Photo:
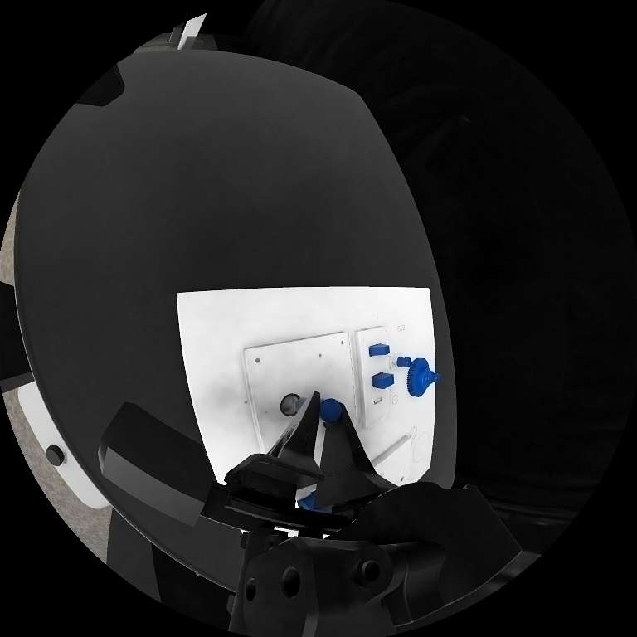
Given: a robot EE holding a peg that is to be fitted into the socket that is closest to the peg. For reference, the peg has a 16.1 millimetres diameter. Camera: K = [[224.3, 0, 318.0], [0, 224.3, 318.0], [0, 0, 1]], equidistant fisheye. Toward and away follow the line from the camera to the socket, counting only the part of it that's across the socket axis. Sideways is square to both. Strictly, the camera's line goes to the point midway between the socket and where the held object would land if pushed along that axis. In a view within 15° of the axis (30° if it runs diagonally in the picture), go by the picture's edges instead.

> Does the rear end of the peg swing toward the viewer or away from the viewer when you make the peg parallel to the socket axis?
away
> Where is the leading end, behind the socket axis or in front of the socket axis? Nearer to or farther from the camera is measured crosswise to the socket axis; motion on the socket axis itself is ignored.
behind
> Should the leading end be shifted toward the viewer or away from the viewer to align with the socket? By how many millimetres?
toward, 2.8 mm
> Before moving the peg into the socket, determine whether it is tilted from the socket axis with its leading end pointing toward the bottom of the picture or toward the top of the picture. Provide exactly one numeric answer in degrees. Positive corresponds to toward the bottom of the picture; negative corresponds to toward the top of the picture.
5
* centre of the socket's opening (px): [291, 405]
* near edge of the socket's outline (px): [283, 401]
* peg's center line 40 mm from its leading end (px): [324, 409]
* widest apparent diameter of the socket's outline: 19 px
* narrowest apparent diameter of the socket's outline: 16 px
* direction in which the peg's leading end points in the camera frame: [-0.39, 0.29, 0.87]
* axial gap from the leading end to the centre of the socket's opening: 14.5 mm
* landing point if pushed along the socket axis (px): [295, 402]
